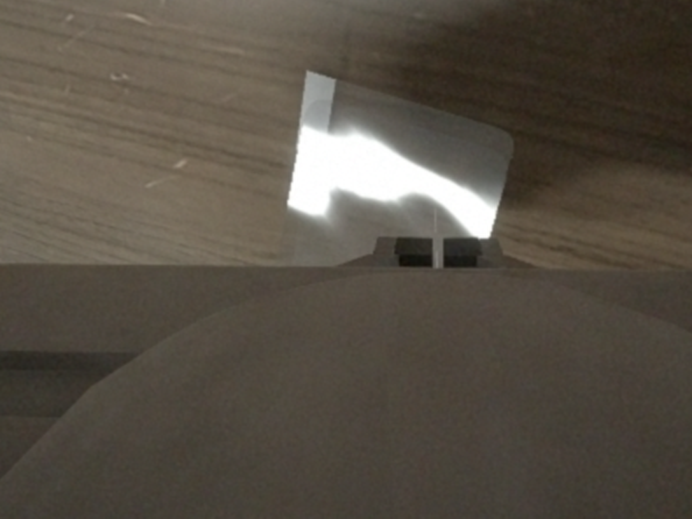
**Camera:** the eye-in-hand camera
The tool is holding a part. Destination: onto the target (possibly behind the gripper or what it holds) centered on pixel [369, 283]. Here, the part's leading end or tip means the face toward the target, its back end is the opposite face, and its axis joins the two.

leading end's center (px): x=354, y=345
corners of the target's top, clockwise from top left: x=306, y=69, x=520, y=132, x=416, y=438, x=268, y=385
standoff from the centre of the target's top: 25 mm
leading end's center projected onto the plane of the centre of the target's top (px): x=376, y=287
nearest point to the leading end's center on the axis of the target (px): x=346, y=340
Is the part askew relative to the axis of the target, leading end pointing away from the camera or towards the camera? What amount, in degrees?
away, 14 degrees
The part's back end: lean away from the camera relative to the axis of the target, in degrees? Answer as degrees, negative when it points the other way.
-14
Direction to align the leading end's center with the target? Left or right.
left
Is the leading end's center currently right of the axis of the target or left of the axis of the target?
right
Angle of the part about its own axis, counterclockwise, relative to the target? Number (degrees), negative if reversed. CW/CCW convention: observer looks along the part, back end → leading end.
1
